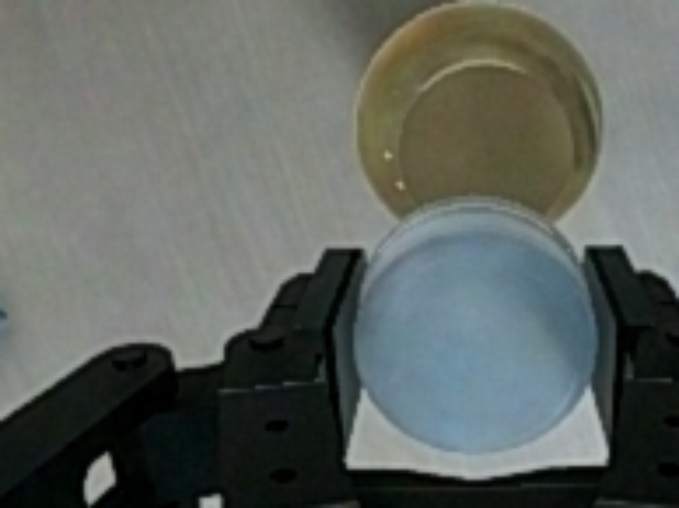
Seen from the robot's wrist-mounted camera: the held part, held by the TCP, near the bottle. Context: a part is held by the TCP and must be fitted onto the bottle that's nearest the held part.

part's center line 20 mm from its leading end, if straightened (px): [478, 344]
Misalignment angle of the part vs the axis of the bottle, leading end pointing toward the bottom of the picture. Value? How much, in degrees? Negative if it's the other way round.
-4.6
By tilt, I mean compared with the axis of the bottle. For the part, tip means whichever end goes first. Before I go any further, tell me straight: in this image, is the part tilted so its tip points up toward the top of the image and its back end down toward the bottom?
Yes
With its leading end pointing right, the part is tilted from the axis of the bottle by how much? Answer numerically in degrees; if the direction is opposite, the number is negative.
+1.1
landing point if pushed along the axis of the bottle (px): [471, 269]
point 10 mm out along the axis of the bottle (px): [487, 159]
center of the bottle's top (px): [485, 152]
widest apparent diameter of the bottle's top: 176 px
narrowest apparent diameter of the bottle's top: 172 px
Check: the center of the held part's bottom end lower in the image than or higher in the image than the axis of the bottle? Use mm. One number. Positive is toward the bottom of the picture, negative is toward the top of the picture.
+24.2
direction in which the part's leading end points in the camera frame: [-0.10, -0.30, 0.95]
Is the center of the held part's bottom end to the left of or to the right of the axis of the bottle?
left
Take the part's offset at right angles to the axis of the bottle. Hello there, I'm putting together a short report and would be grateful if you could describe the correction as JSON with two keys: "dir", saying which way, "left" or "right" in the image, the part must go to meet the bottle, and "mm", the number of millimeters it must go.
{"dir": "right", "mm": 3.4}
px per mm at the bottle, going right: 5.0
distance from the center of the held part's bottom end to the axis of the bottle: 24.4 mm
